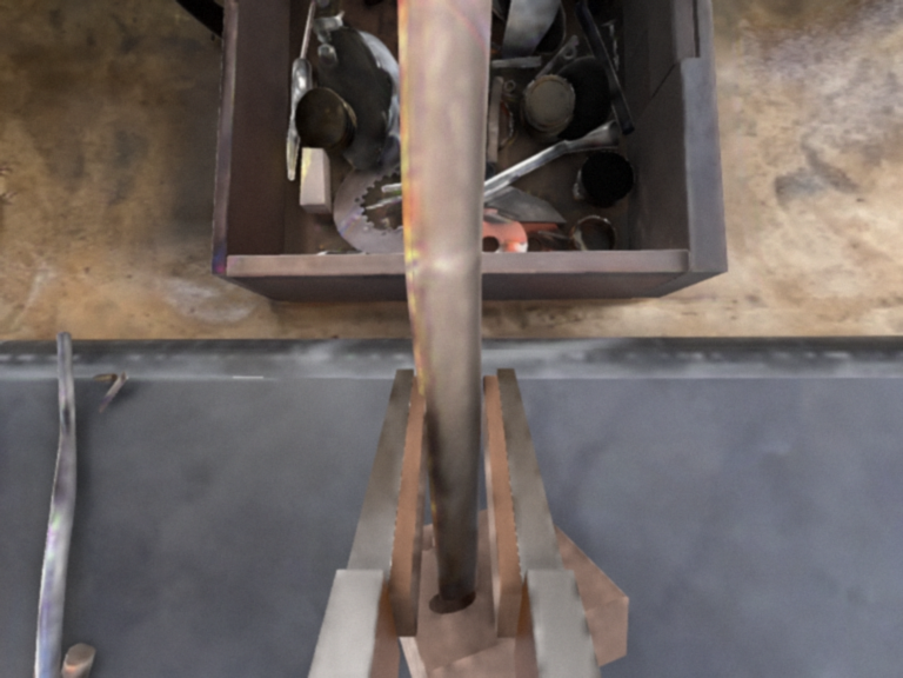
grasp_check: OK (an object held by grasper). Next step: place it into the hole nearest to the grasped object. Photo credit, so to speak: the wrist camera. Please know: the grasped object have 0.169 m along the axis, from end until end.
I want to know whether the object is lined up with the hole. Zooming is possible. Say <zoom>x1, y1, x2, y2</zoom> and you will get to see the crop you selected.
<zoom>380, 440, 560, 620</zoom>
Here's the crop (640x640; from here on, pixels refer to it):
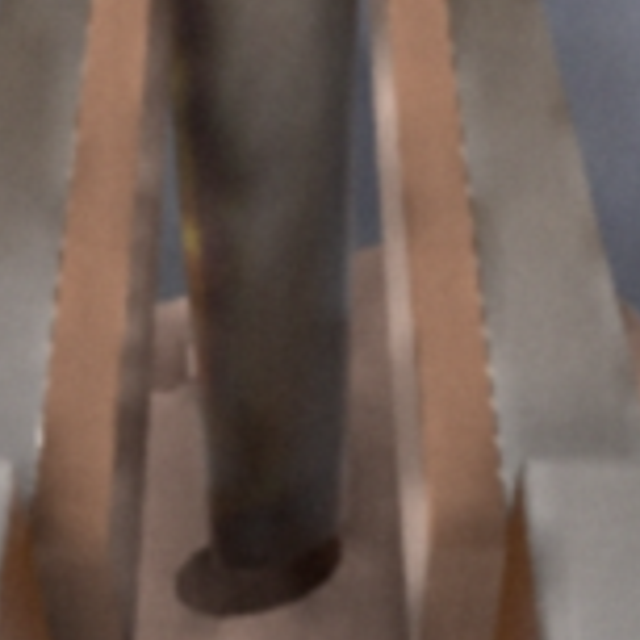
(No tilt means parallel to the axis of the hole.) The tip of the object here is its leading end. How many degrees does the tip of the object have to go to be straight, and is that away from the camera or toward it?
11°, toward the camera
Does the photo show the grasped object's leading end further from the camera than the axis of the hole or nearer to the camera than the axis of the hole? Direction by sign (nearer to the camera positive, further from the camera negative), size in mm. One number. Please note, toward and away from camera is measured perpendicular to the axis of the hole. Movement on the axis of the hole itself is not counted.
+0.5
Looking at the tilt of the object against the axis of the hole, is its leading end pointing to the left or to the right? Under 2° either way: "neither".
neither
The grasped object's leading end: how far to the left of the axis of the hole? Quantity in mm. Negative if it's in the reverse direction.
-1.6
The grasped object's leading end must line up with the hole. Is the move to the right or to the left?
left
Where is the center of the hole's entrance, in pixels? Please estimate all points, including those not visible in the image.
[258, 567]
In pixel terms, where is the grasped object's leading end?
[278, 540]
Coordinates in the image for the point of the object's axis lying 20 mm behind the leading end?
[275, 343]
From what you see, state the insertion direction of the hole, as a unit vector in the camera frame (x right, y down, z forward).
[0.05, 0.97, 0.22]
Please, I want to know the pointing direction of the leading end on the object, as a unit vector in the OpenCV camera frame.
[0.02, 0.92, 0.40]
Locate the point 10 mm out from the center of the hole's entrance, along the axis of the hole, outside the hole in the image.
[252, 454]
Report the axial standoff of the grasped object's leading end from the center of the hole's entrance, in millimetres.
2.8 mm
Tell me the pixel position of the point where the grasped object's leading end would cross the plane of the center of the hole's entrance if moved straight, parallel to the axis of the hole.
[280, 571]
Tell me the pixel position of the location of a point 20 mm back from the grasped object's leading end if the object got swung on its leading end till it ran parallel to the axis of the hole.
[266, 306]
